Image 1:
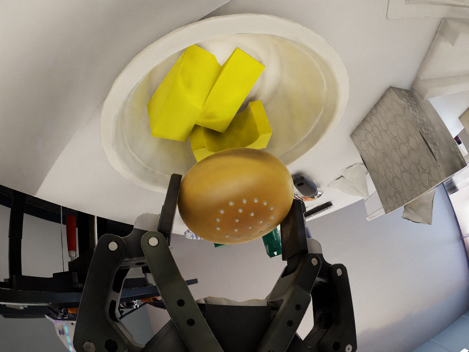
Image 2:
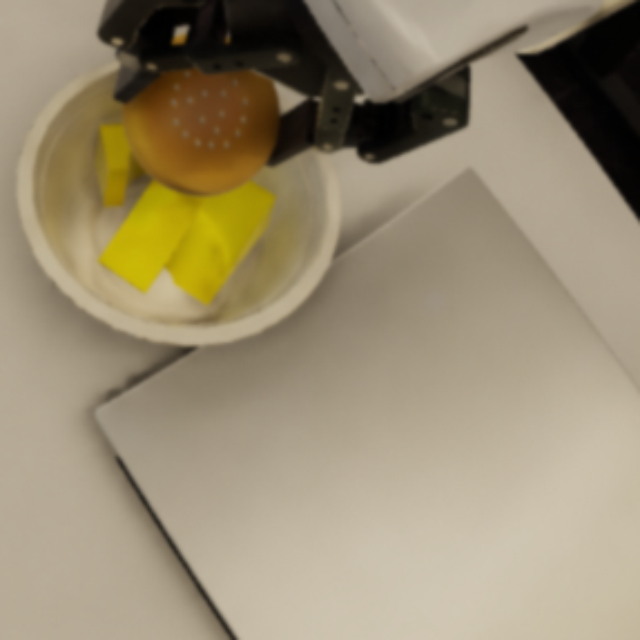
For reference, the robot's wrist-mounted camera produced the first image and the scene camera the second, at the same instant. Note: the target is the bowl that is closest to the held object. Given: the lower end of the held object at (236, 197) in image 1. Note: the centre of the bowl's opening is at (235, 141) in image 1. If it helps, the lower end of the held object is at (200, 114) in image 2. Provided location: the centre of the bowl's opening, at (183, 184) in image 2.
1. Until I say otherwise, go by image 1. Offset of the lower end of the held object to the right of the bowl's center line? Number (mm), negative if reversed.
-9
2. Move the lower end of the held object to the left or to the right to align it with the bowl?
Right
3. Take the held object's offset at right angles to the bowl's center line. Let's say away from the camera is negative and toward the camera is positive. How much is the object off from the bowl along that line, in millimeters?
-19 mm
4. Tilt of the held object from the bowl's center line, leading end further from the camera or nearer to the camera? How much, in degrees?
Further, 26.6°
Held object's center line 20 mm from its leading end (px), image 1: (241, 220)
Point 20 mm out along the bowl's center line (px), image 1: (244, 170)
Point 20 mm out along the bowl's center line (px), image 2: (190, 162)
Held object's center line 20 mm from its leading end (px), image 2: (214, 108)
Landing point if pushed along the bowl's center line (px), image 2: (189, 146)
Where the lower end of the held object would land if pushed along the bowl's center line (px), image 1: (226, 160)
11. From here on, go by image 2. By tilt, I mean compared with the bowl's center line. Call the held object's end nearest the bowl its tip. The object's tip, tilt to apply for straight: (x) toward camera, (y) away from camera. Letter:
x
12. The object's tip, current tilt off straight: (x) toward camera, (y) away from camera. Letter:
y
